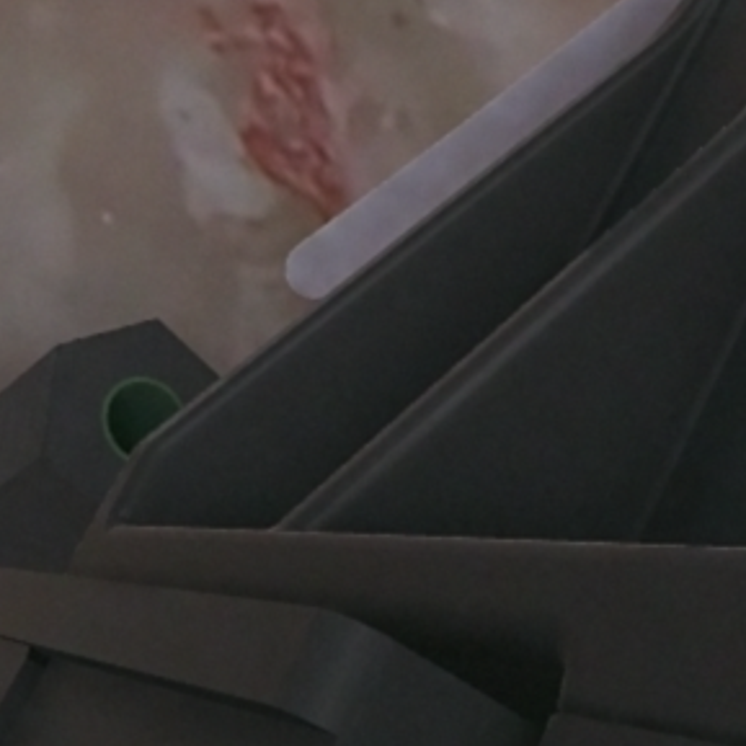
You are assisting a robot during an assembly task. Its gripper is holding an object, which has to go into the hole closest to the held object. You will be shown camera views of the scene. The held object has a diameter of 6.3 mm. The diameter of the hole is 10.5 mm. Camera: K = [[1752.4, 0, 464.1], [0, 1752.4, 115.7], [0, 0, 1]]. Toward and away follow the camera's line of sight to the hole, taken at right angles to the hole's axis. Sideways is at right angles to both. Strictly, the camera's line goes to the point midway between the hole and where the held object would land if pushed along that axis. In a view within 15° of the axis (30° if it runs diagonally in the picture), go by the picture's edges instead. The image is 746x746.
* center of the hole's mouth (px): (145, 422)
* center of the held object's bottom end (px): (299, 280)
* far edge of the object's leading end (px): (315, 269)
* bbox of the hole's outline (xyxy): [107, 382, 183, 462]
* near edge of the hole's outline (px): (115, 444)
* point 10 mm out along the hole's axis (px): (182, 395)
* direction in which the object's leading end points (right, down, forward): [-0.59, 0.44, 0.68]
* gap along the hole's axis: 42 mm
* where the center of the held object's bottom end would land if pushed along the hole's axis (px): (130, 404)
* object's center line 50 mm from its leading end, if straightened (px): (587, 69)
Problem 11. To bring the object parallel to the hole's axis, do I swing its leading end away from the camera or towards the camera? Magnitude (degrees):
away, 1°
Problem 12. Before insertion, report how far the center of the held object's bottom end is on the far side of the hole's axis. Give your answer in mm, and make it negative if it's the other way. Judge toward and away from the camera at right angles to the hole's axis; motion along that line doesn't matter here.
0
